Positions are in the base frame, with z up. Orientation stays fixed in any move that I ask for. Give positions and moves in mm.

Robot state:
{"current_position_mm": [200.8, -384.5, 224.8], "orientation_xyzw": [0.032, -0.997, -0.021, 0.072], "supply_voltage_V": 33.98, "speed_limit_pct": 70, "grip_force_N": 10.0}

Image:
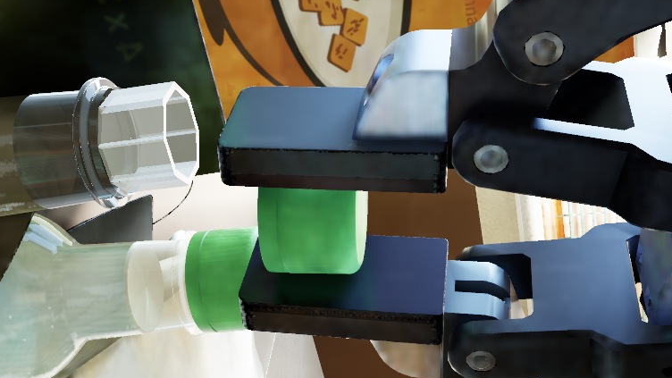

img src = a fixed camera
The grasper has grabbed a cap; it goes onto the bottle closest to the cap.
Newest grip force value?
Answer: 10.0 N

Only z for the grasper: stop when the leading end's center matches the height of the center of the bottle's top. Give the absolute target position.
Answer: [200.8, -384.5, 207.3]

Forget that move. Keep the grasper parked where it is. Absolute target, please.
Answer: [200.8, -384.5, 224.8]
